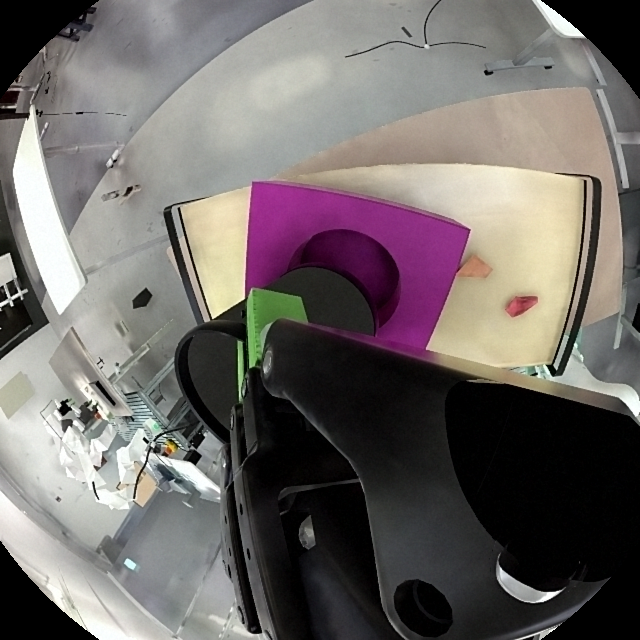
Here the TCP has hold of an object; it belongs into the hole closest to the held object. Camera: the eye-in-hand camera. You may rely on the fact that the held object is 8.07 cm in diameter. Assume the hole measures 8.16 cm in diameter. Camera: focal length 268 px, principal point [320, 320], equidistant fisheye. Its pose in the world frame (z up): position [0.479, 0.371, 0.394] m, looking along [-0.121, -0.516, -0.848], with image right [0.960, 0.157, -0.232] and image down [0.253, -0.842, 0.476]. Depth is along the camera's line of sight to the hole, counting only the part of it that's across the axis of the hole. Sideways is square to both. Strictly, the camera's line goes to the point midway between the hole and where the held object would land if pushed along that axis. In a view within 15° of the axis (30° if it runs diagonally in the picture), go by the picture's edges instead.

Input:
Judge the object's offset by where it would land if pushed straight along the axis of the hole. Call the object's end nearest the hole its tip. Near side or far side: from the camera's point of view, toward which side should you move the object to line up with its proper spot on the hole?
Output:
Near side
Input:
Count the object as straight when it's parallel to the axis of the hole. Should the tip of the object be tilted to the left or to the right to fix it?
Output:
The tip should be tilted to the left.
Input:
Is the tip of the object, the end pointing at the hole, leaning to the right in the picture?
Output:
Yes
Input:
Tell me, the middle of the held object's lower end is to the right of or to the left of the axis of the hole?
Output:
left
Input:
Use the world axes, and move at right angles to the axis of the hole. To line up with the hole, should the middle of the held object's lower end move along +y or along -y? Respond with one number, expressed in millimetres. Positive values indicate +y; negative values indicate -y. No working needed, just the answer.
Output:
22.0
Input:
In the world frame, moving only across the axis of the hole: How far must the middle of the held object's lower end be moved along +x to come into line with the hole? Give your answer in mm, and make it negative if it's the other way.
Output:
8.3
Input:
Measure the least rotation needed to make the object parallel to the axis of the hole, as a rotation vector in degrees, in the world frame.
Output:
[2, 9, 0]
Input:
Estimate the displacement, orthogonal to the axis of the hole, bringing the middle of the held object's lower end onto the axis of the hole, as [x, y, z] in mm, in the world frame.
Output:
[8.3, 22.0, 0.0]
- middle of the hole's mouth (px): [341, 287]
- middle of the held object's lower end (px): [321, 318]
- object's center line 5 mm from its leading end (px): [319, 321]
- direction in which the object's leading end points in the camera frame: [0.37, -0.41, 0.84]
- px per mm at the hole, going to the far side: 1.3
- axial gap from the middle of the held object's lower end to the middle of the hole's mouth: 10.2 mm
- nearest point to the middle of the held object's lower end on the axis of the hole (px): [339, 293]
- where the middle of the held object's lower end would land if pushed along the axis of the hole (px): [325, 311]
